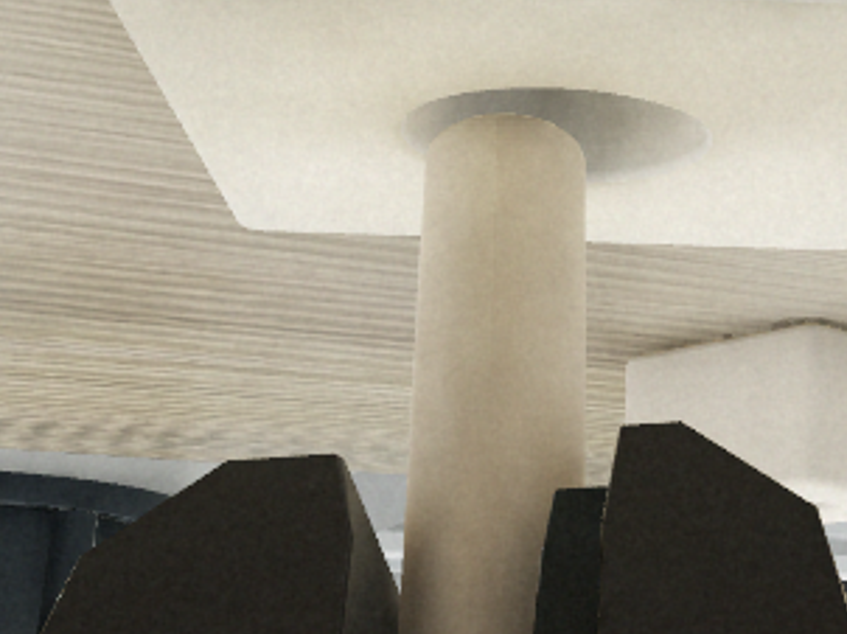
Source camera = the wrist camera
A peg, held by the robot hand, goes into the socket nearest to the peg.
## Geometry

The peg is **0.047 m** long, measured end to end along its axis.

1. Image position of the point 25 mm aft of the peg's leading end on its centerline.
(494,574)
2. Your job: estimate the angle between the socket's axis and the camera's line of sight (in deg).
72°
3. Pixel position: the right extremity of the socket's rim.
(709,150)
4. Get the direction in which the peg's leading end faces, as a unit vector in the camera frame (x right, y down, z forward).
[-0.05, -0.84, 0.54]
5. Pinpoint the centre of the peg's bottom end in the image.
(506,153)
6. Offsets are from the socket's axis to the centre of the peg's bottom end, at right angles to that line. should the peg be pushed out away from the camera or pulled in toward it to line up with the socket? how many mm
pushed out away from the camera, 2.8 mm
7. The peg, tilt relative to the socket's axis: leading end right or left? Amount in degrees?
Left, 1°
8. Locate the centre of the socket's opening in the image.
(557,142)
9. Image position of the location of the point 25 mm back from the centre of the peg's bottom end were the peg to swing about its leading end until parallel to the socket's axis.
(483,606)
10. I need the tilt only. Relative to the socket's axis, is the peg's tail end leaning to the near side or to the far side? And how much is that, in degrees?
Near side, 17°
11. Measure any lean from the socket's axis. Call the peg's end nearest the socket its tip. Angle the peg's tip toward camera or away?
toward
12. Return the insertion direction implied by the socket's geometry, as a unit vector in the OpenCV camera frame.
[0.01, -0.96, 0.28]
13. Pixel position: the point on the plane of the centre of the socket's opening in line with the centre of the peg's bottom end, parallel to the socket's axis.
(507,125)
